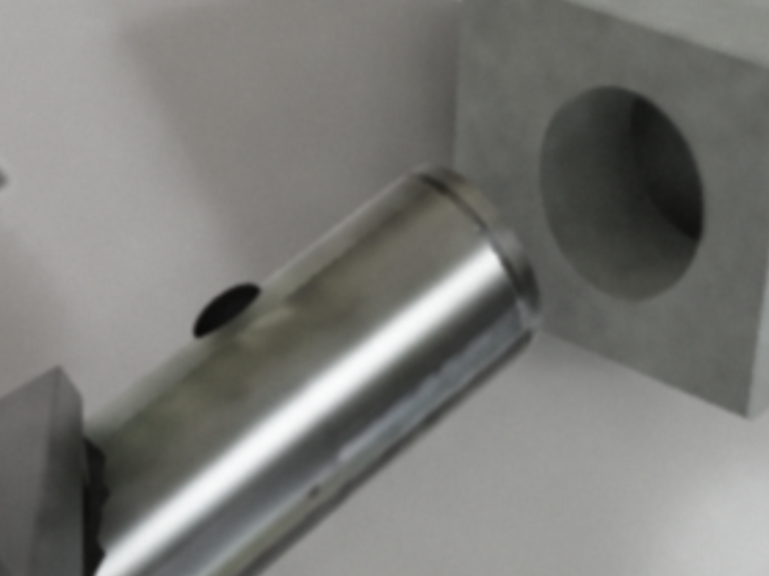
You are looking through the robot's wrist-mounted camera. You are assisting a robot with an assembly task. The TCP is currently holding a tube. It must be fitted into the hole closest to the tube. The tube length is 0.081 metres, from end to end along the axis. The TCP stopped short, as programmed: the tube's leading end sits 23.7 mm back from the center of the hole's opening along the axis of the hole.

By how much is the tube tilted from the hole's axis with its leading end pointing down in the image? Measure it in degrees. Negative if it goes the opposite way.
-7
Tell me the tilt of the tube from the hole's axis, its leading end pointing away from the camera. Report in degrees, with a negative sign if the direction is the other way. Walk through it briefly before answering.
If it were straight, the tube would be seen about 45° from end-on
It's seen about 66° from end-on
Its tail end leans 66 - 45 = 21° away from the camera, so its leading end points towards the camera
Answer: -21
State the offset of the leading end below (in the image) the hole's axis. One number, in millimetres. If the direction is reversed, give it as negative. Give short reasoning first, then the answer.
Leading end at [477, 258], hole at [619, 196]
Gap along the axis ≈ 23.7 mm
Pushed straight in, it lands at [612, 182]
Its miss has a component of 15.4 px up in the image
Scale that way ≈ 9.25 px/mm
Offset = 15.4 / 9.25 = 1.7 mm
Answer: -1.7
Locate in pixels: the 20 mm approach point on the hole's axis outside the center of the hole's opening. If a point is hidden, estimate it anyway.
[507, 260]
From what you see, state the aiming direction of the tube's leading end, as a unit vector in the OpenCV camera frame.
[0.72, -0.58, 0.38]
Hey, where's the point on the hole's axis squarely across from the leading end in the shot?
[485, 273]
